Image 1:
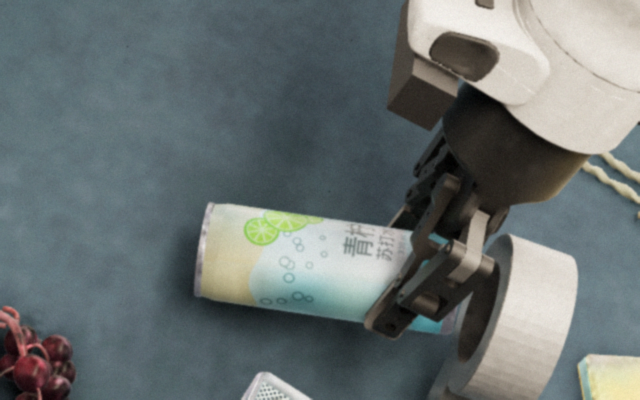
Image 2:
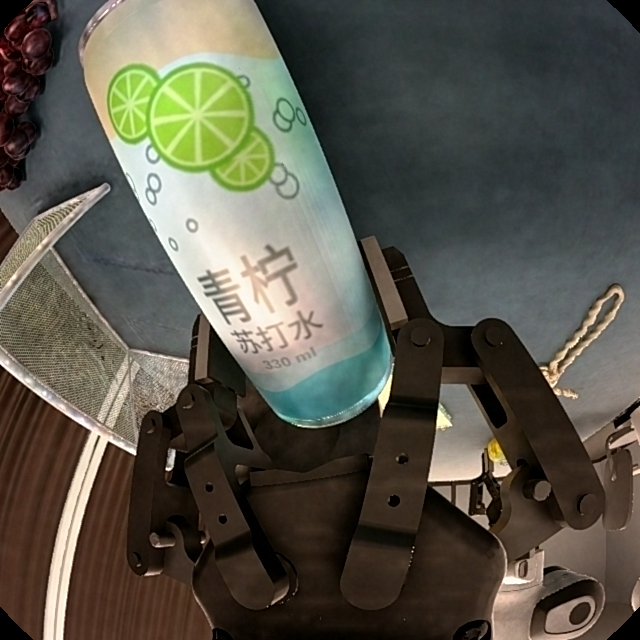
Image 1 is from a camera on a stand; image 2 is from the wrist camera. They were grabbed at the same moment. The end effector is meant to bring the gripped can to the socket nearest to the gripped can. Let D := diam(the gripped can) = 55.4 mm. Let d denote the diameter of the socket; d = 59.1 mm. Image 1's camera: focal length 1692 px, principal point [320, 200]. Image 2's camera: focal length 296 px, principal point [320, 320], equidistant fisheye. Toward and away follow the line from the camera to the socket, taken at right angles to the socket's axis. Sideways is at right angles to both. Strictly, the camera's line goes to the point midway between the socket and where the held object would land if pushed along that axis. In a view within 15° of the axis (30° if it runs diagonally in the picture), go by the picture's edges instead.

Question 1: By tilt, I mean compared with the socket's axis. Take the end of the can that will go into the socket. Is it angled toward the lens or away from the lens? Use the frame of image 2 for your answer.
Toward the lens
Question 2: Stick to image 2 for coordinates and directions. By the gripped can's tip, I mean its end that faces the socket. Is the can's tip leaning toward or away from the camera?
It's leaning toward the camera.
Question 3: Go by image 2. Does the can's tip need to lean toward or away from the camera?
It needs to lean away from the camera.
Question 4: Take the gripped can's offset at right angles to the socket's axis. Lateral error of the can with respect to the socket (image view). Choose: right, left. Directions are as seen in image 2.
Right
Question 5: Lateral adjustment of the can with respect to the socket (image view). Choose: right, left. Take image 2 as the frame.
Left
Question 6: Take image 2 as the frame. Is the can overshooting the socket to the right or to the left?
right
